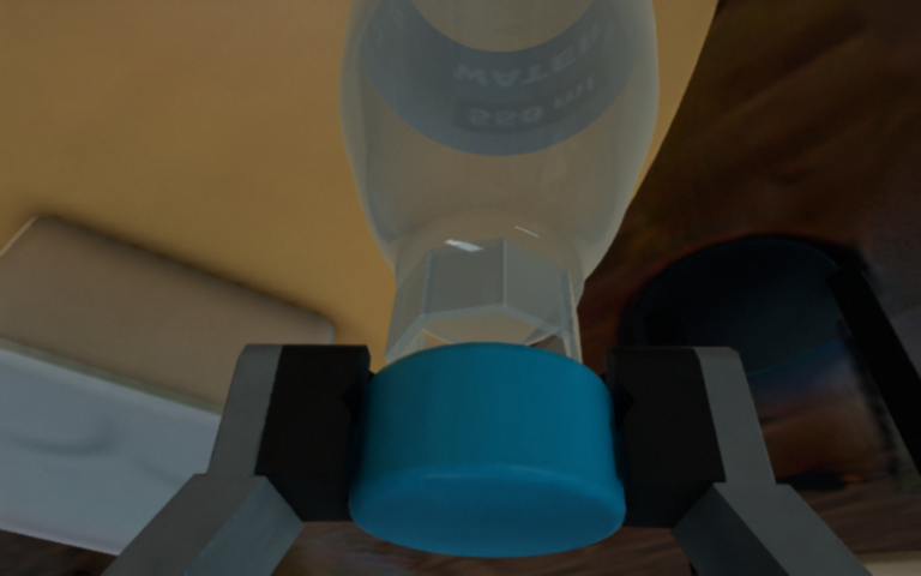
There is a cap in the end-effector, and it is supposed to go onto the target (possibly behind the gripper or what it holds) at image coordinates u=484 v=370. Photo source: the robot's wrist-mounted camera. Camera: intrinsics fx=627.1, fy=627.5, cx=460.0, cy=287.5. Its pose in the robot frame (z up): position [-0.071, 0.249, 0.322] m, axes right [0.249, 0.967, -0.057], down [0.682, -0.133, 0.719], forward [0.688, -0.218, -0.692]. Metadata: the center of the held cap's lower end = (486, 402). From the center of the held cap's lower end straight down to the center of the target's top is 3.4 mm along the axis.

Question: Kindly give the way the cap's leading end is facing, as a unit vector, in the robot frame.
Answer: [-0.13, 0.01, -0.99]
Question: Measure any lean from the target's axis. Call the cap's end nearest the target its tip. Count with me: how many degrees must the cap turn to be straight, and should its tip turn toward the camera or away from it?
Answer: 7 degrees, away from the camera.
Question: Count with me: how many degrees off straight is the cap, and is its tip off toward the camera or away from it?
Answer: 7 degrees, toward the camera.
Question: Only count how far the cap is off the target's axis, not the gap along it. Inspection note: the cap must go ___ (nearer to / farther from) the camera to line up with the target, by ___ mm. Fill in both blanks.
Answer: Nearer to, 2.2 mm
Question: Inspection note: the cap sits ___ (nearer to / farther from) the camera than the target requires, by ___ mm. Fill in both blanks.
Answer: Farther from, 2.2 mm
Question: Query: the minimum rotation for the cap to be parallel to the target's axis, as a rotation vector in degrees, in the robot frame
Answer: [0, -7, 0]
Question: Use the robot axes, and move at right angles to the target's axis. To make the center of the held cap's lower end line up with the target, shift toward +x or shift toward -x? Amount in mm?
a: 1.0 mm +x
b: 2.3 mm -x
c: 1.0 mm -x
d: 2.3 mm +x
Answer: b
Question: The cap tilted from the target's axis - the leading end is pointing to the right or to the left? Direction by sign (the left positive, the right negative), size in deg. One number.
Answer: 1
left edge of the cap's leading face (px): (364, 400)
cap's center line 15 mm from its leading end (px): (485, 525)
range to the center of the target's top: 8.0 cm
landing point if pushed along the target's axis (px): (487, 380)
